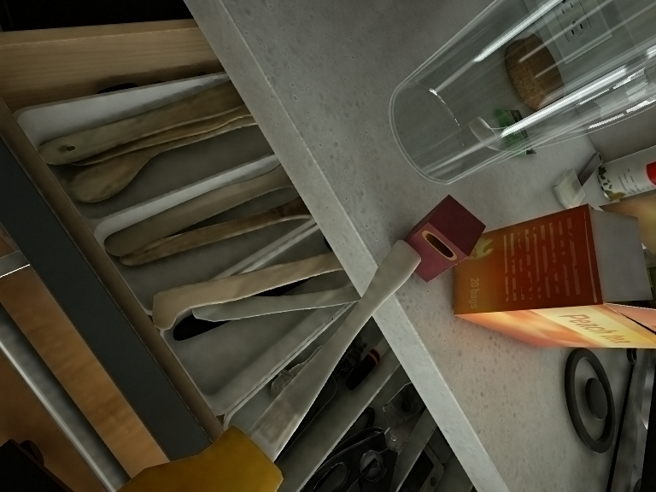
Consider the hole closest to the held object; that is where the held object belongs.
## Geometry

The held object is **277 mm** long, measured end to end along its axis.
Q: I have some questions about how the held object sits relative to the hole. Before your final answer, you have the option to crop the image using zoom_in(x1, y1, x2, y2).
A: zoom_in(340, 180, 490, 330)
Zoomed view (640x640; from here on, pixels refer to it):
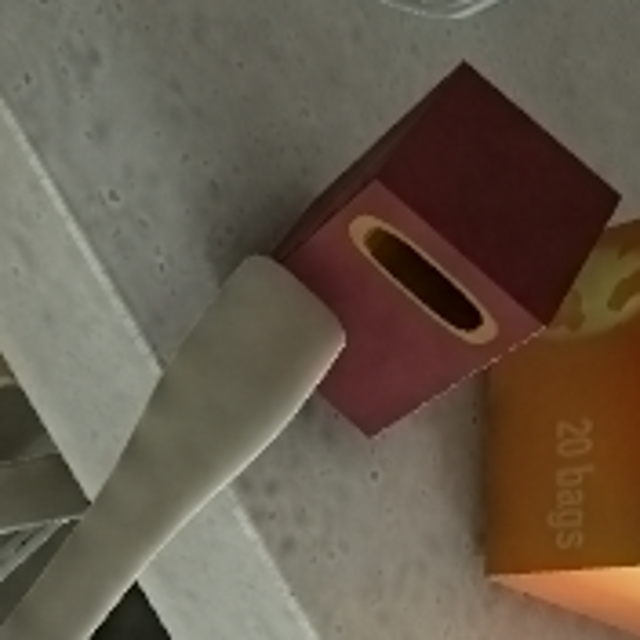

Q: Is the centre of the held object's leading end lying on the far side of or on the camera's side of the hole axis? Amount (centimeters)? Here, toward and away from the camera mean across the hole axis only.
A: 1.29 cm to the far side

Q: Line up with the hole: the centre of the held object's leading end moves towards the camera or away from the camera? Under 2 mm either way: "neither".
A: Towards

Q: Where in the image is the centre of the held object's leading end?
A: (299, 293)

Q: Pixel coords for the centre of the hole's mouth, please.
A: (422, 279)

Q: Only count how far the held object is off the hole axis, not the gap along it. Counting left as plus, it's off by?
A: 14.9 mm

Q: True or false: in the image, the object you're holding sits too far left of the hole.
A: True

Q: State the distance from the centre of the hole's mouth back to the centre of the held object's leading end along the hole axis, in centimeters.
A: 0.58

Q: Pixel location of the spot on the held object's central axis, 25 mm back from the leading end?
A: (238, 376)

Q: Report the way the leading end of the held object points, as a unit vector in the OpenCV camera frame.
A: [0.56, -0.53, 0.64]

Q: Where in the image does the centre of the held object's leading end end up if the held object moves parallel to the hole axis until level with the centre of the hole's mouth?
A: (314, 274)

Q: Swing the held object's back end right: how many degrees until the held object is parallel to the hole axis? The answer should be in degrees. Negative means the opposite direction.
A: -1

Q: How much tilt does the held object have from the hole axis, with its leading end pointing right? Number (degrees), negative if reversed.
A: -1

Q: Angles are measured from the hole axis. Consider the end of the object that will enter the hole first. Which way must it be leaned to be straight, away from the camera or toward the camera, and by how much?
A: Toward the camera, 6°
